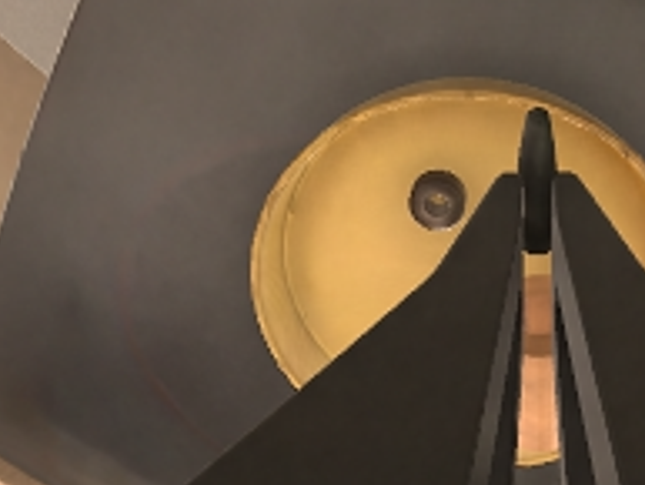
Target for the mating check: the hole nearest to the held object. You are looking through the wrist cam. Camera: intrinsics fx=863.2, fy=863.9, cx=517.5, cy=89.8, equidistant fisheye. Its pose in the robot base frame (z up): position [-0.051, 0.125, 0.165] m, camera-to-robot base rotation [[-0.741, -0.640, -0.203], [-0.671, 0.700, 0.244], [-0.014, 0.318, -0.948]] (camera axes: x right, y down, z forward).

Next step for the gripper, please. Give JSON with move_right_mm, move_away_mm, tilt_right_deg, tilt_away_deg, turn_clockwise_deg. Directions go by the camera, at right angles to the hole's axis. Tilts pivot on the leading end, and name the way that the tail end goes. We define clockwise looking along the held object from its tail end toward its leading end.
{"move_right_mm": 0.3, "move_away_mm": 3.9, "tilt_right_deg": 0, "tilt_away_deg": 5, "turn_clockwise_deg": 0}

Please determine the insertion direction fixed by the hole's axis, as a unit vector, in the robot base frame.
[-0.67, 0.71, -0.24]

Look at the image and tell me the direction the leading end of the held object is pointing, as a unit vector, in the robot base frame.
[-0.65, 0.69, -0.32]

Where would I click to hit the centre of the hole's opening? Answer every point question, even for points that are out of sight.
[539, 314]

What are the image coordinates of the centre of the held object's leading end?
[537, 244]

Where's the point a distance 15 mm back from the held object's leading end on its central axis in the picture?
[537, 166]

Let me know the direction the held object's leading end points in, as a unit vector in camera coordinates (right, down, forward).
[0.02, 0.80, 0.60]

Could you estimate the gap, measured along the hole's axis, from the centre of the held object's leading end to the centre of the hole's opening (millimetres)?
18.8

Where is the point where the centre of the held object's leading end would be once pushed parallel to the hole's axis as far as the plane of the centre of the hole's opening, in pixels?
[538, 332]

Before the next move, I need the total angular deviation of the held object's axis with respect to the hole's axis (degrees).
4.6
